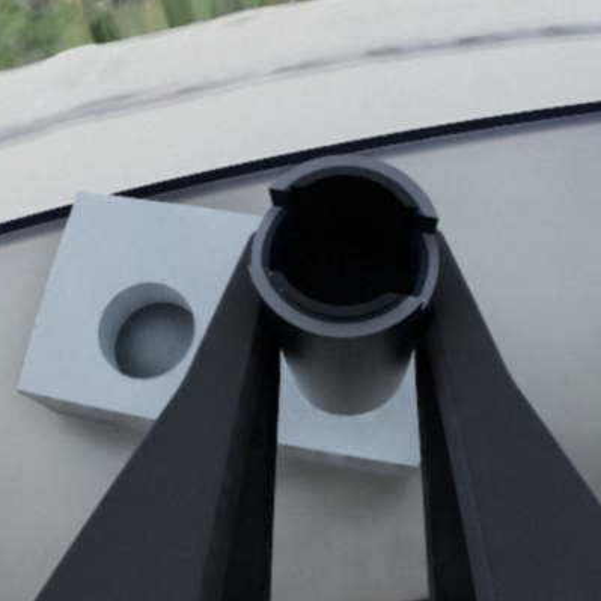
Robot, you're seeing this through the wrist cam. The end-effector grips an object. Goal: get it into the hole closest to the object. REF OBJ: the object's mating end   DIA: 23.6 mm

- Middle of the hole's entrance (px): [345, 364]
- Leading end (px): [348, 357]
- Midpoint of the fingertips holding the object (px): [346, 249]
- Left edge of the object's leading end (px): [289, 357]
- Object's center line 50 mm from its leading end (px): [345, 271]
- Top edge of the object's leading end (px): [348, 301]
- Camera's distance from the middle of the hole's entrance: 16.8 cm
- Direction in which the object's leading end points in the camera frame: [0.01, 0.27, 0.96]

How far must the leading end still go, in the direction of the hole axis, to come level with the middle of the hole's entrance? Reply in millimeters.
Hard to tell from nearly end-on: roughly 13 to 31 mm. A side view would help.
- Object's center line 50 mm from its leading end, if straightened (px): [354, 258]
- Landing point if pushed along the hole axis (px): [346, 385]

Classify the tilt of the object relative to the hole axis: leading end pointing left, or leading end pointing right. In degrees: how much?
Right, 1 degree

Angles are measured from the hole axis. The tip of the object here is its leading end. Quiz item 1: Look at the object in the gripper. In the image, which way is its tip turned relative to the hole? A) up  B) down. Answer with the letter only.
A

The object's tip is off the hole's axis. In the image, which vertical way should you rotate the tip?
Down

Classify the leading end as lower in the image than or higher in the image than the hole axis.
Lower
